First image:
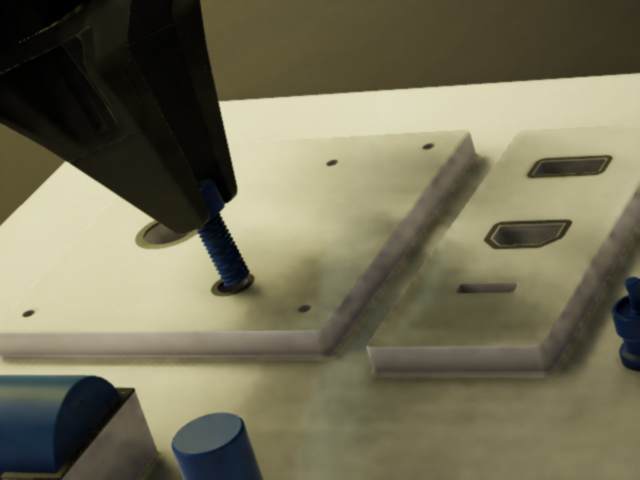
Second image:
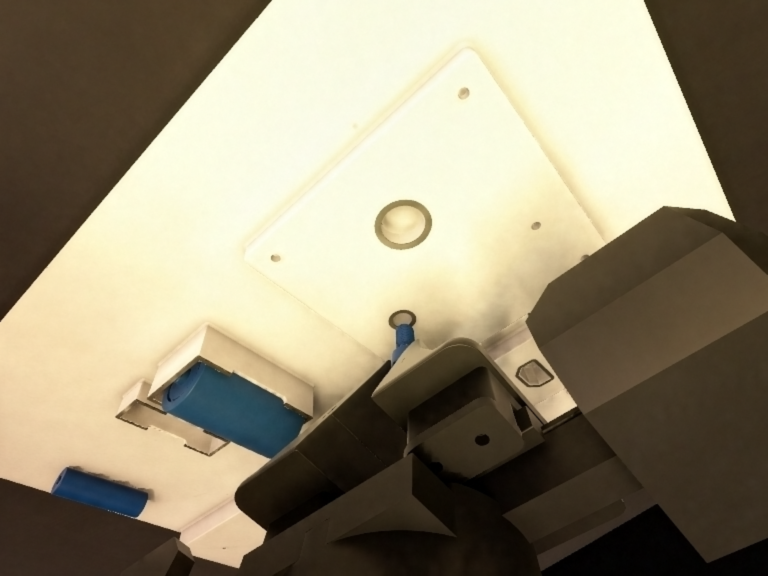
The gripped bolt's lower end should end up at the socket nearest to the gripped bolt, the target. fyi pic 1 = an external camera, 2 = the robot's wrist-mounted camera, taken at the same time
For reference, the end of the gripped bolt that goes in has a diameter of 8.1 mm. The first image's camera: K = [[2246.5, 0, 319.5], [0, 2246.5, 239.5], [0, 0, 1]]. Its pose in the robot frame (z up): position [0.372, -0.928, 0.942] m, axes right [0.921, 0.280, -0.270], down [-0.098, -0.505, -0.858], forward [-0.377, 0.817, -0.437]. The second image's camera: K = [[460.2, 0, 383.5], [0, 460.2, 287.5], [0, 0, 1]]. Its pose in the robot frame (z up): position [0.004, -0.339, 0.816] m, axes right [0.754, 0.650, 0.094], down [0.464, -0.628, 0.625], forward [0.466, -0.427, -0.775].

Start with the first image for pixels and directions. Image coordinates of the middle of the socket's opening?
(232, 284)
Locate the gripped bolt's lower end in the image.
(237, 279)
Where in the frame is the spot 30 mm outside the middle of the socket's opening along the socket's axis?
(200, 190)
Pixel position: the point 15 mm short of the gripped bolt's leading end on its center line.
(213, 232)
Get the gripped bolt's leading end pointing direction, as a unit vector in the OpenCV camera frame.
[0.43, 0.86, 0.27]
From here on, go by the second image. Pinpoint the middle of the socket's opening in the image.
(402, 320)
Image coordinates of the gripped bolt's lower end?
(404, 331)
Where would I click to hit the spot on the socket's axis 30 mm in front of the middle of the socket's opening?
(411, 371)
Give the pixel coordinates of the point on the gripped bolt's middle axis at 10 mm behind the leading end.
(405, 343)
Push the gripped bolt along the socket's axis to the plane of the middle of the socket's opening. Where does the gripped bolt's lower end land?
(403, 326)
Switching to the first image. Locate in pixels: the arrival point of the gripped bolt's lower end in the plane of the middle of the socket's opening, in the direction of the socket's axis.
(240, 287)
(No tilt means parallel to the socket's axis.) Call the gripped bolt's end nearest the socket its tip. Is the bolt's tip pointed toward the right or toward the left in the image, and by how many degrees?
Toward the right, 8°
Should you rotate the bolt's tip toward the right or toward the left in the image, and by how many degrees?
Toward the left, 8°
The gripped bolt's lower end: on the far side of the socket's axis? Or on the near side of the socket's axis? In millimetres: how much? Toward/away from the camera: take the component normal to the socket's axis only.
near side, 3.8 mm
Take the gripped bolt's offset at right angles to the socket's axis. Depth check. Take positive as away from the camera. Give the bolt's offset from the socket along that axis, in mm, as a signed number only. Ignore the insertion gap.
-3.8
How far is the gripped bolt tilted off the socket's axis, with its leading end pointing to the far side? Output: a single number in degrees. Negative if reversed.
-11
